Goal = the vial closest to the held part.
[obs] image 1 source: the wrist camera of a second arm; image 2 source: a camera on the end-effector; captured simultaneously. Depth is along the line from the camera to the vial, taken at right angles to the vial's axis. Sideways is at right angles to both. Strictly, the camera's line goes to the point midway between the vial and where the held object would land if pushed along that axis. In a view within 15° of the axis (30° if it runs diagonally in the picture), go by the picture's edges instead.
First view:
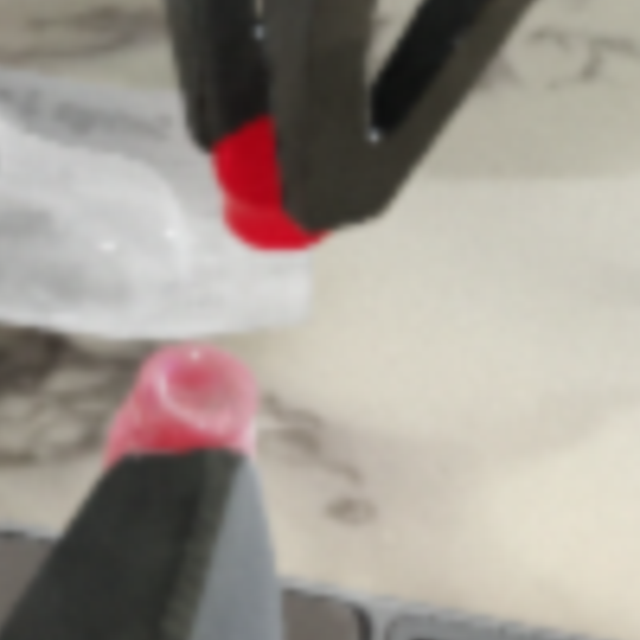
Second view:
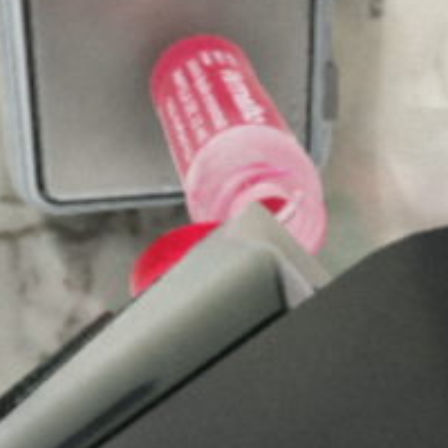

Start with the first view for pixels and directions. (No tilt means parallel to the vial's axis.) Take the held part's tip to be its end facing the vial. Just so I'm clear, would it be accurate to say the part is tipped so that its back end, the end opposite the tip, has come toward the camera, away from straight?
Yes

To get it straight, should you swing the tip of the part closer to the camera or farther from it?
closer

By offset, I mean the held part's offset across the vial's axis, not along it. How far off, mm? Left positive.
-4.3 mm

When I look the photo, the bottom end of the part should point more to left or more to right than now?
left

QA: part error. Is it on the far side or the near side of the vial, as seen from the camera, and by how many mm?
Far side, 12.8 mm

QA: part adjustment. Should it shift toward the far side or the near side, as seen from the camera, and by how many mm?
Near side, 12.8 mm
